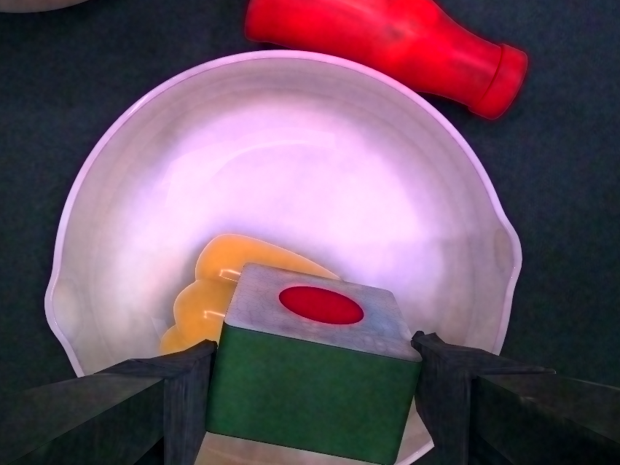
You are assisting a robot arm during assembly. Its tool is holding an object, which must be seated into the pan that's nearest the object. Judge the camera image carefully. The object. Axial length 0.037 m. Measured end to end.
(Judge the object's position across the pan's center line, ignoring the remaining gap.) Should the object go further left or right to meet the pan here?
left
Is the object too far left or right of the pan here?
right
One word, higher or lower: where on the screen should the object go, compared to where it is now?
higher
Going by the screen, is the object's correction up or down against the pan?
The correction is up on the screen.
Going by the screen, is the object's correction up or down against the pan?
The correction is up on the screen.
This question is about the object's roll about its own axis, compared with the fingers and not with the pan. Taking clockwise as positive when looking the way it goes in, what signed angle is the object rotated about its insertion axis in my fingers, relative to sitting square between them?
12°
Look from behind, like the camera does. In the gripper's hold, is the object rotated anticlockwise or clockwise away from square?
It's rotated clockwise by 12 degrees.
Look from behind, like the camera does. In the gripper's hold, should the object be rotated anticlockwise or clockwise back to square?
It should be rotated anticlockwise by 12 degrees.
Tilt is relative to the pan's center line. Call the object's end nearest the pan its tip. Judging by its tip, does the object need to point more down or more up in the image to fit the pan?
down
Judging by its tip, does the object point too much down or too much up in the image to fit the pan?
up
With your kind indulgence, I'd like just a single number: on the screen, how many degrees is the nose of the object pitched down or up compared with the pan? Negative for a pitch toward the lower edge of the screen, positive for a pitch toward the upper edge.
+6°
